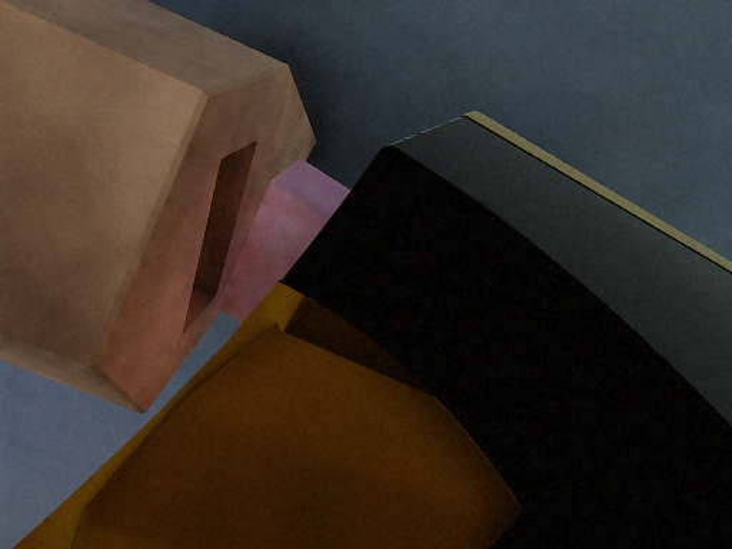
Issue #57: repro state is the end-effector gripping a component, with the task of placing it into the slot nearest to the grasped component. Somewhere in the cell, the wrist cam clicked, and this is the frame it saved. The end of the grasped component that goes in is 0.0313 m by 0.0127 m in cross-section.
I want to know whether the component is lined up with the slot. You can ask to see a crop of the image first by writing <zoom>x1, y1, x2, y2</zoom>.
<zoom>110, 0, 490, 380</zoom>
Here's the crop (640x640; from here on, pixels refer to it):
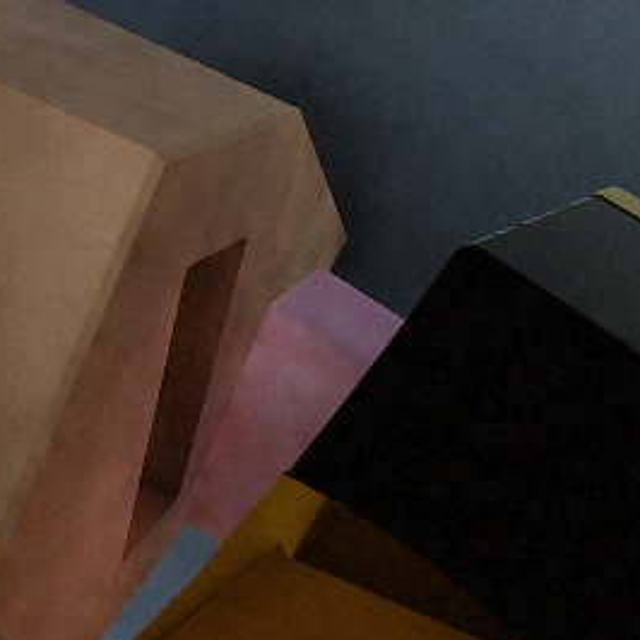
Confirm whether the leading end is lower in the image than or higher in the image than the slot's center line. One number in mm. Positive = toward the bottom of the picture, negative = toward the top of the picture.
-2.9
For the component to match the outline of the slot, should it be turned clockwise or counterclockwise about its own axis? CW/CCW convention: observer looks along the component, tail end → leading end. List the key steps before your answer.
Across its leading end, its midline runs from (202, 494) to (294, 277)
Matched to the slot, that would run from (193, 503) to (303, 271)
So it's rolled about 7° counterclockwise
Final answer: Clockwise
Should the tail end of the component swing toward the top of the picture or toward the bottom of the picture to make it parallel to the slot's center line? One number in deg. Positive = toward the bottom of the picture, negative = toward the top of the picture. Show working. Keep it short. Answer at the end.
Leading end at (243, 399)
10 mm back along its center line: (325, 451)
If it were straight, that would be at (333, 437)
The difference has a component of 16.5 px toward the bottom of the picture
At about 9.67 px/mm, that's 16.5 / 9.67 = 1.7 mm
Its tail end leans asin(1.7 / 10) = 10° that way, so its leading end points toward the top of the picture
Final answer: -10
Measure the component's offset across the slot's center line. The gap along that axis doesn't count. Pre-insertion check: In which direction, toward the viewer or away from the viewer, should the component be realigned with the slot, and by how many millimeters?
Toward the viewer, 5.9 mm
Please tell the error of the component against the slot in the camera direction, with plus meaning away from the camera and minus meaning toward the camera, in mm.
+5.9 mm
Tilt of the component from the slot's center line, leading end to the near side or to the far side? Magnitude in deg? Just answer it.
Far side, 2°
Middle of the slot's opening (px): (181, 405)
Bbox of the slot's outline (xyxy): [117, 226, 251, 573]
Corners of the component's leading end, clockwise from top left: (261, 301), (322, 256), (230, 466), (171, 526)
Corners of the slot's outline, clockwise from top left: (186, 267), (251, 226), (178, 496), (117, 573)
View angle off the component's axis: 78°
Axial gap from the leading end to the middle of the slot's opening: 3.9 mm
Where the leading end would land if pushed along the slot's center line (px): (207, 384)
